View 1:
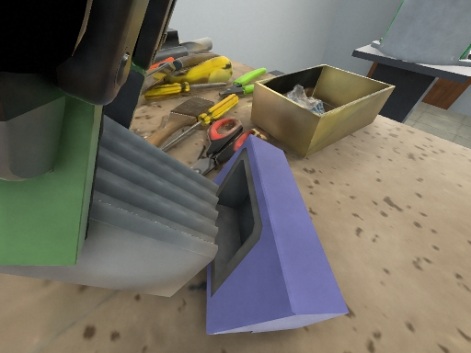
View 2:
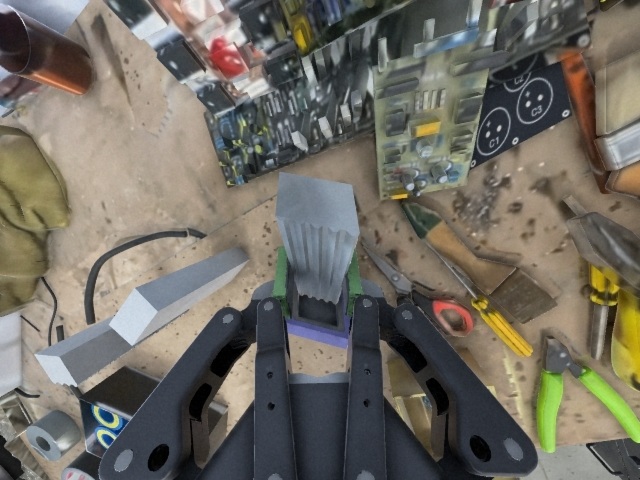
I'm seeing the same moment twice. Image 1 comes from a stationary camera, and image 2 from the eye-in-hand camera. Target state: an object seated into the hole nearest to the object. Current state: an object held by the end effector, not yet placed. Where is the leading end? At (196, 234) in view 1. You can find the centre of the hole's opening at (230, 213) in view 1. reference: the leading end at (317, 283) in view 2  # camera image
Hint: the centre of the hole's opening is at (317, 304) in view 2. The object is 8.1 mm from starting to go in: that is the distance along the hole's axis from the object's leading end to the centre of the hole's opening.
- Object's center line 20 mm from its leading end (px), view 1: (155, 218)
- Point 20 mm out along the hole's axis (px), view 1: (185, 201)
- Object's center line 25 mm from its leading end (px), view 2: (316, 273)
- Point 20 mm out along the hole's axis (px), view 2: (317, 292)
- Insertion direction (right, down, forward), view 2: [-0.02, 0.71, 0.71]
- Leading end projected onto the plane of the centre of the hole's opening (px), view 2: (317, 288)
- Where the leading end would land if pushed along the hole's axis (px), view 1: (213, 237)
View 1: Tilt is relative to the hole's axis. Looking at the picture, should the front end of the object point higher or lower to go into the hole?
higher
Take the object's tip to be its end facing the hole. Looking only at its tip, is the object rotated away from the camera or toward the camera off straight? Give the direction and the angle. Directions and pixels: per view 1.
Away from the camera, 10.6°
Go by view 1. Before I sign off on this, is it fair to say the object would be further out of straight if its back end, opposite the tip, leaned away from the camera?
No
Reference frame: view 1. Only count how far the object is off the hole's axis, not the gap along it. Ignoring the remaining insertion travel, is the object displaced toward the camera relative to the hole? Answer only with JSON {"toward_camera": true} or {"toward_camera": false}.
{"toward_camera": false}
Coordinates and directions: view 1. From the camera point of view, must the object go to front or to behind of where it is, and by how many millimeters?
To front, 11.1 mm
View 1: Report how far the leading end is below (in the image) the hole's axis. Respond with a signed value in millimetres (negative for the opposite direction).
11.5
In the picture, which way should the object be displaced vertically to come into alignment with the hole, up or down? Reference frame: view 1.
Up
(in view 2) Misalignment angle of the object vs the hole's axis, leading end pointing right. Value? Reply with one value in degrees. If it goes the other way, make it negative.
0.7
